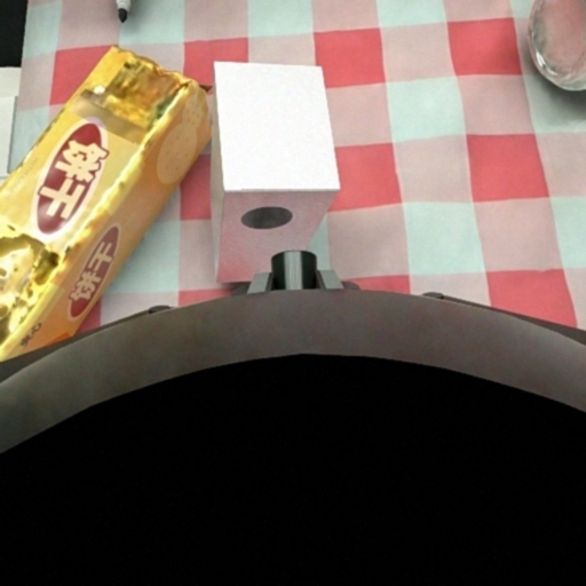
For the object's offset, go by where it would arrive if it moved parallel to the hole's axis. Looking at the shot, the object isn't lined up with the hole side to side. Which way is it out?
Right

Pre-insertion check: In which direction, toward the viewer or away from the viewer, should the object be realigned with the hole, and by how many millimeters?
Away from the viewer, 3.7 mm

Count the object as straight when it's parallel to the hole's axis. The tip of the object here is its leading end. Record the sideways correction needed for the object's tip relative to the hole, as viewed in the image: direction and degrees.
Left, 4°

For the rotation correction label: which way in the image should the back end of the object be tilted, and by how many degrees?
Right, 4°

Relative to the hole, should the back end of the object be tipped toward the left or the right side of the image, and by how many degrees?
Toward the right side, 4 degrees
